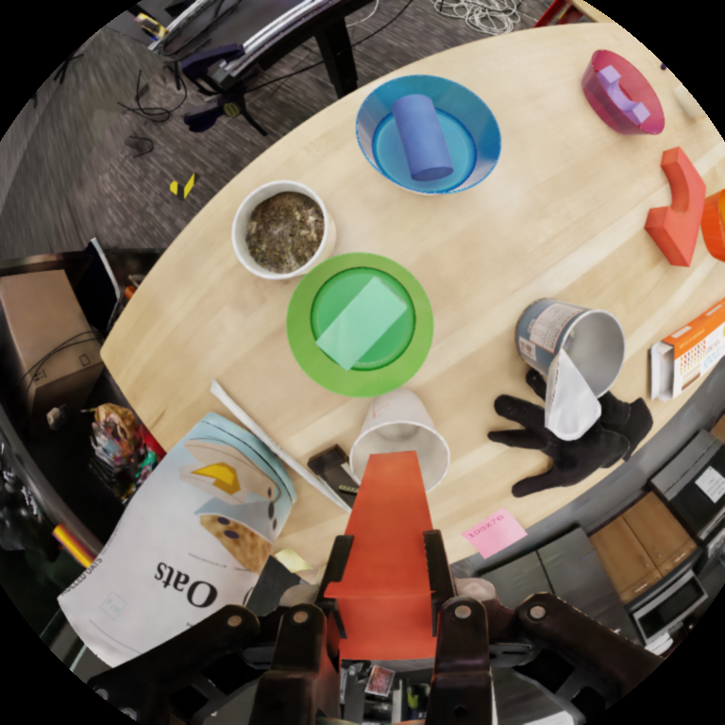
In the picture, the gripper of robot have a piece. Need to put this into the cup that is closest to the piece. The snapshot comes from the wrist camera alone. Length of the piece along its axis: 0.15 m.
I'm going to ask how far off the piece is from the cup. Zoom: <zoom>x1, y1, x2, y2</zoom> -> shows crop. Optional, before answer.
<zoom>240, 330, 560, 650</zoom>
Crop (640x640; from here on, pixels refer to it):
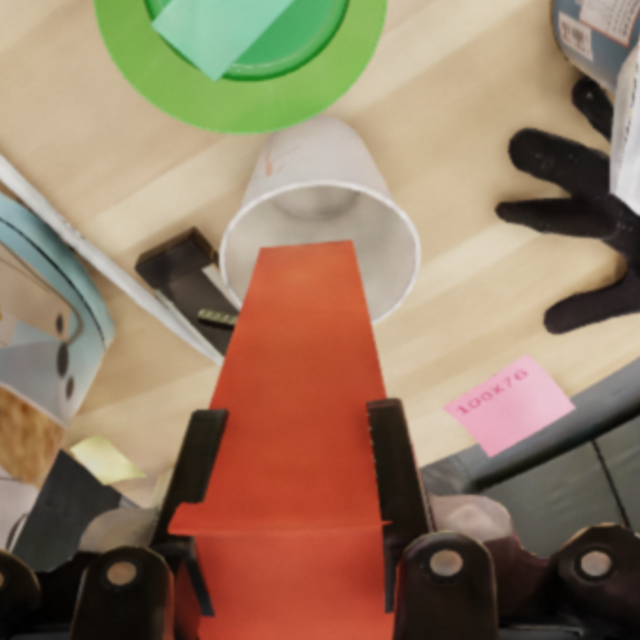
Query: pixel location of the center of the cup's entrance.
(320, 268)
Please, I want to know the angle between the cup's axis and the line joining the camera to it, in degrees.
37
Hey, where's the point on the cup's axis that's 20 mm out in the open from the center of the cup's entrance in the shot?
(321, 301)
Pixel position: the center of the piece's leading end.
(309, 288)
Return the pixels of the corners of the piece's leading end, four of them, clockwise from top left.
(259, 246), (352, 238), (358, 326), (268, 333)
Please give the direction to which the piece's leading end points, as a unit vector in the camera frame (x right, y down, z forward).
[0.11, 0.01, 0.99]
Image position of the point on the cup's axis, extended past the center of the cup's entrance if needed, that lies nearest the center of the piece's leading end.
(320, 277)
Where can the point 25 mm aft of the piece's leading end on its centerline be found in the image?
(309, 313)
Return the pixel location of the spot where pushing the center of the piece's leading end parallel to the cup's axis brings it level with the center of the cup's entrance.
(309, 278)
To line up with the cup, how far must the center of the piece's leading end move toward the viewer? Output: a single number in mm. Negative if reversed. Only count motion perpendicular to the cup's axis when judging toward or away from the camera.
5.2
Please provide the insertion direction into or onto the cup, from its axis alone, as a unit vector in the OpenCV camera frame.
[0.08, -0.30, 0.95]
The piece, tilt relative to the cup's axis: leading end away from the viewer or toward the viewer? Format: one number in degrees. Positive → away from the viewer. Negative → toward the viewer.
18
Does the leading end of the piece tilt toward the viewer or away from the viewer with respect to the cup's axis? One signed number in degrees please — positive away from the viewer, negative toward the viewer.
18
